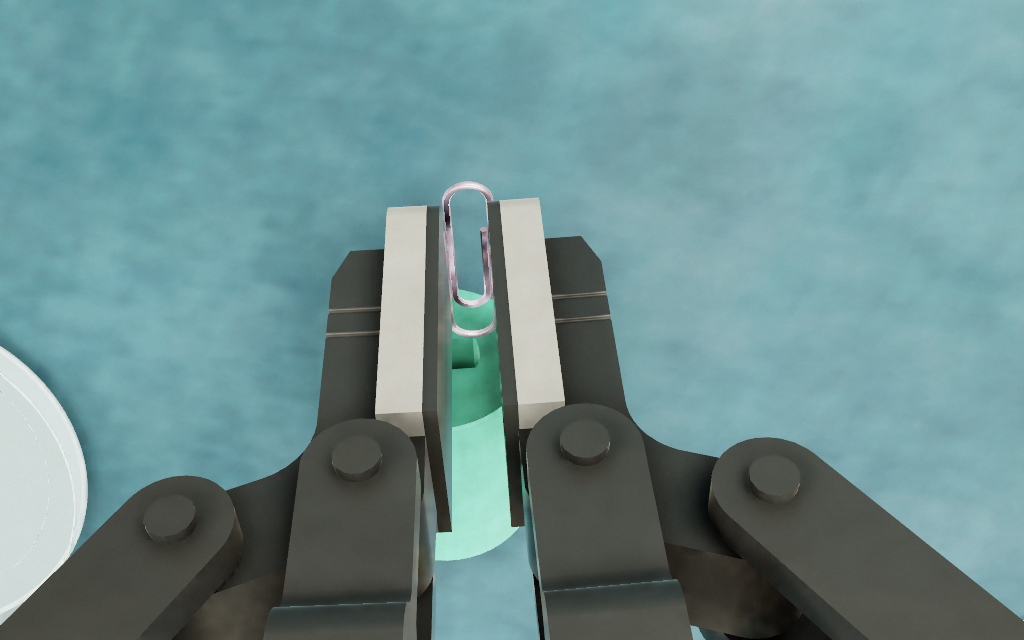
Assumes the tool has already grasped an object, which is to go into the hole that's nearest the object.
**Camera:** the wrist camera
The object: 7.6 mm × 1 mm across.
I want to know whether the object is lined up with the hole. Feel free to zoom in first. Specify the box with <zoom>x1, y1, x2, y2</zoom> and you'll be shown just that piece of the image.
<zoom>390, 130, 680, 420</zoom>
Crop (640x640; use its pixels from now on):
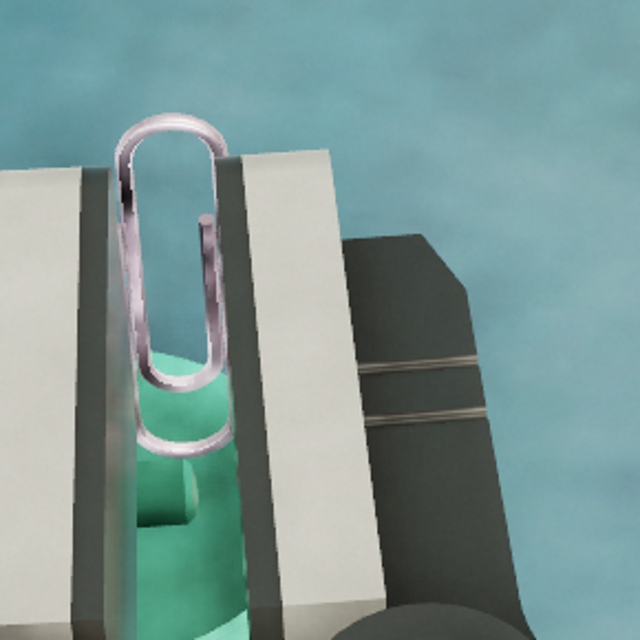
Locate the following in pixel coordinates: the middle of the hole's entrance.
(102, 496)
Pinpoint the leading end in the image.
(188, 455)
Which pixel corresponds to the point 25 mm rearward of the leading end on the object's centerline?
(163, 167)
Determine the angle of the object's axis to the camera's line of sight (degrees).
42°
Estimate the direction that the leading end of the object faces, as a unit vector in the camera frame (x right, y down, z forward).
[0.04, 0.68, 0.73]
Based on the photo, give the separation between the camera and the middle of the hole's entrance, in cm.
17.6 cm
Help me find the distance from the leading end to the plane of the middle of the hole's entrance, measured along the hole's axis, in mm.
1.4 mm
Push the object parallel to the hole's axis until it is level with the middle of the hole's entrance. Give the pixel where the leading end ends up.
(189, 469)
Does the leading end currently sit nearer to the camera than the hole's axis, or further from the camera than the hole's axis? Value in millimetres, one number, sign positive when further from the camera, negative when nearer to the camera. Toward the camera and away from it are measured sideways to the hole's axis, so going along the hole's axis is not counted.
1.7
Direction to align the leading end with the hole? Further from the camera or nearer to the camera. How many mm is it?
nearer, 1.7 mm
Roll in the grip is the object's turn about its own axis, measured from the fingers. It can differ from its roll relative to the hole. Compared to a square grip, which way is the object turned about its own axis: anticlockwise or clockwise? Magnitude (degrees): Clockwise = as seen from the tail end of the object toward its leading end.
anticlockwise, 1°
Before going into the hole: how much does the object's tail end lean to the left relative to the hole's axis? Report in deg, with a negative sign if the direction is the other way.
1
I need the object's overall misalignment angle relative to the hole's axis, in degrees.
1°
